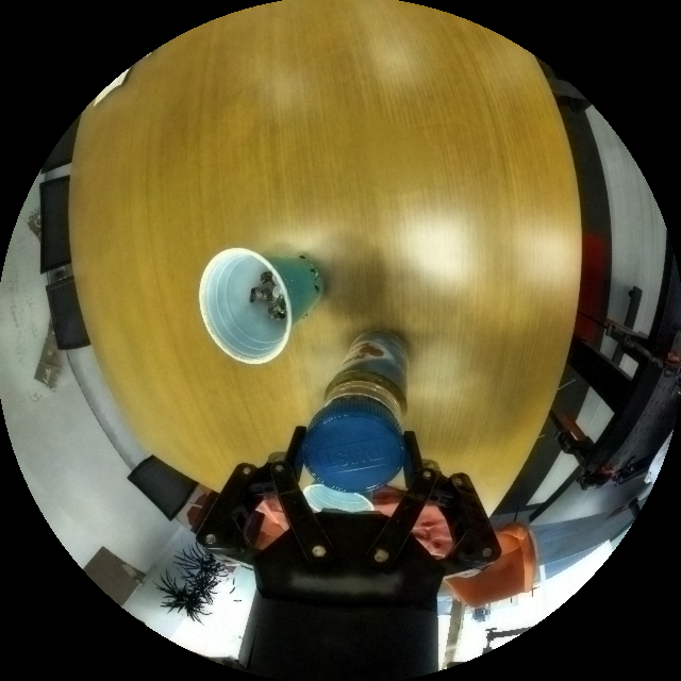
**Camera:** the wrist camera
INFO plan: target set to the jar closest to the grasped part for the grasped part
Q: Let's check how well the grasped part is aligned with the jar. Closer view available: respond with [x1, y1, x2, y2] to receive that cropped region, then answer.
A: [260, 370, 400, 510]
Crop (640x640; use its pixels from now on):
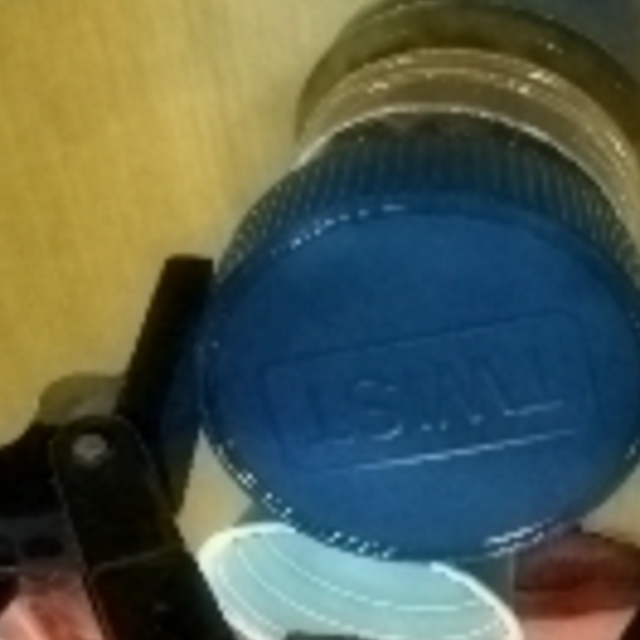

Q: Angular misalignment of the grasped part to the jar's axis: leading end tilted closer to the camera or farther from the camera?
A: farther

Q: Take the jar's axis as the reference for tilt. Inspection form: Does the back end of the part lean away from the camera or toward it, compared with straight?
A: The back end leans 16.2° toward the camera.

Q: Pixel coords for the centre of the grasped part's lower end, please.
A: [430, 331]

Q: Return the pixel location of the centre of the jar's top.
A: [452, 250]

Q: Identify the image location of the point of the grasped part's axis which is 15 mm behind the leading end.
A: [428, 385]

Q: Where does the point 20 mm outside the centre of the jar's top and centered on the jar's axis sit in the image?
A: [426, 331]

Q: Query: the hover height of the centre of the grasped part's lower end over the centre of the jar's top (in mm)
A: 19.4 mm

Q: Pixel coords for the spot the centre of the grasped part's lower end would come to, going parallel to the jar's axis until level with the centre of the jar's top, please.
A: [455, 253]

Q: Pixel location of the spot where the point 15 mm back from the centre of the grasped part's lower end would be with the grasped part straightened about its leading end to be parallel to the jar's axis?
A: [408, 400]

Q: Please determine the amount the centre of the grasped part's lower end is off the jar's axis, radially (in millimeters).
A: 0.8 mm
